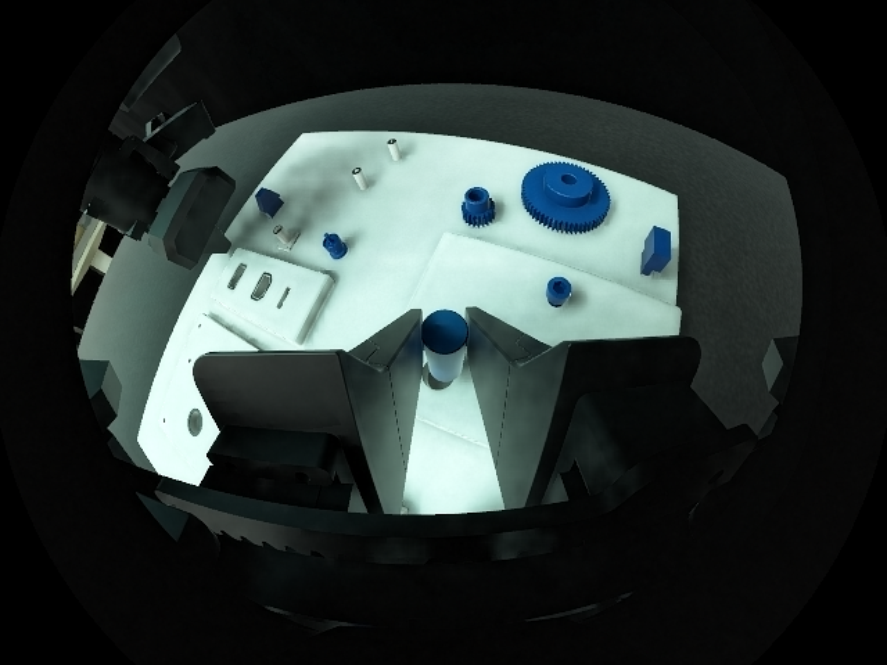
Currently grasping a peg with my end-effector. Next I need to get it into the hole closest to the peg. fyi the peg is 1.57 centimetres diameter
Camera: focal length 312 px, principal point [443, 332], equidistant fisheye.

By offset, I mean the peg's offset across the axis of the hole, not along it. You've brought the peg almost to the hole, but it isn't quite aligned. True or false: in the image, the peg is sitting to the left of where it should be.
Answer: False

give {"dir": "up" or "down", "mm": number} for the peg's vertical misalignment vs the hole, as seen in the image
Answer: {"dir": "up", "mm": 1.8}

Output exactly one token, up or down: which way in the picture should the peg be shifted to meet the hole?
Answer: down

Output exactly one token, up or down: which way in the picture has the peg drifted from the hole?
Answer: up

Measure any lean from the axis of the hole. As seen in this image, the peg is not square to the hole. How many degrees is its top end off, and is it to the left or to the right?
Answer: 9 degrees, to the right

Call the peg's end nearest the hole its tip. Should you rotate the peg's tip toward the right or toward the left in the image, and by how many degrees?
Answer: Toward the right, 9°
